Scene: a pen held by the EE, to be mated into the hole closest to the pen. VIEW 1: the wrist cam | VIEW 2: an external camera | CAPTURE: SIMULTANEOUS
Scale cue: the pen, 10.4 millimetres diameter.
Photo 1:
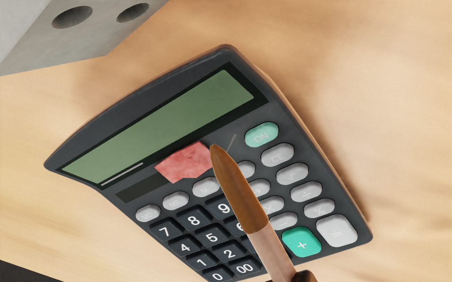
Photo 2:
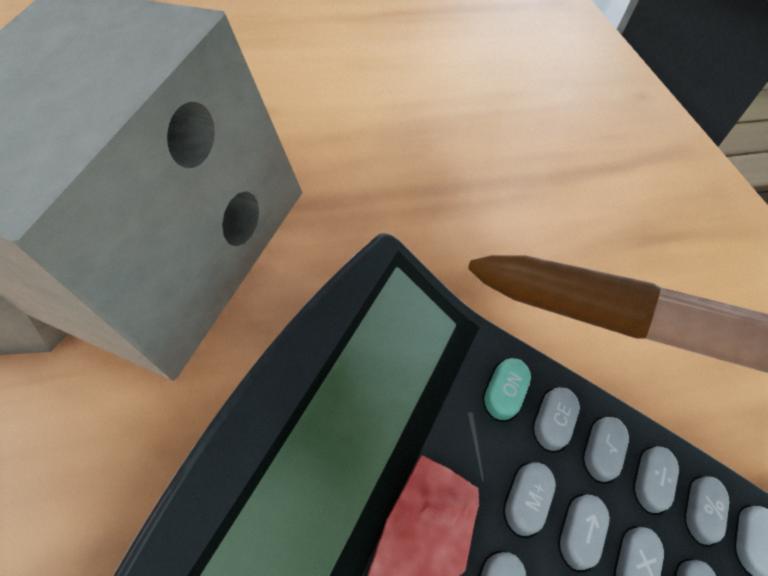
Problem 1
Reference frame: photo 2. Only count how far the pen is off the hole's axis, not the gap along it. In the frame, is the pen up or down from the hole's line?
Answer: It's up from the line in the frame.
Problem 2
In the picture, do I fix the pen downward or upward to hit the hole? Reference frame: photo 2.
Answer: Fix it downward in the picture.
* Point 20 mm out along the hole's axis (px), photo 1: [160, 63]
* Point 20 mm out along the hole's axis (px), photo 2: [314, 241]
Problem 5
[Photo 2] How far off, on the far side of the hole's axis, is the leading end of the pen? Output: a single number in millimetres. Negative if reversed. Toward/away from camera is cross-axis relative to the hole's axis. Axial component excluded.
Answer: 1.2
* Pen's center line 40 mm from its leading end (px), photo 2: [687, 322]
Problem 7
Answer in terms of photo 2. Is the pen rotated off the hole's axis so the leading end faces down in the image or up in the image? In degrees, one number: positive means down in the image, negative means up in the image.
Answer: 1
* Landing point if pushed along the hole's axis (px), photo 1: [137, 6]
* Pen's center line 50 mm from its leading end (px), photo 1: [277, 263]
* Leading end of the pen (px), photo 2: [470, 264]
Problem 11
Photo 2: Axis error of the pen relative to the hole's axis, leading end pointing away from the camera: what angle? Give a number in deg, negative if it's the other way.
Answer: 0
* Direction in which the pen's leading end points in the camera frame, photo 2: [-0.89, -0.27, 0.37]
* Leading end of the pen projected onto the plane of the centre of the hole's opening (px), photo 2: [249, 201]
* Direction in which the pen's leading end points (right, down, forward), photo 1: [-0.48, -0.88, -0.07]
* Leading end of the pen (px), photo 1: [212, 145]
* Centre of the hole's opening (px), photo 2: [241, 219]
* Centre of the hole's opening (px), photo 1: [132, 13]
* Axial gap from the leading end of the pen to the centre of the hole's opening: 54.7 mm
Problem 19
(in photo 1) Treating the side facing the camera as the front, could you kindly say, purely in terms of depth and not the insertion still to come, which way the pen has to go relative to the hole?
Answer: Toward the back
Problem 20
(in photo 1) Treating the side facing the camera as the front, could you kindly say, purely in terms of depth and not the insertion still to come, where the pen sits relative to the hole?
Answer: In front of it
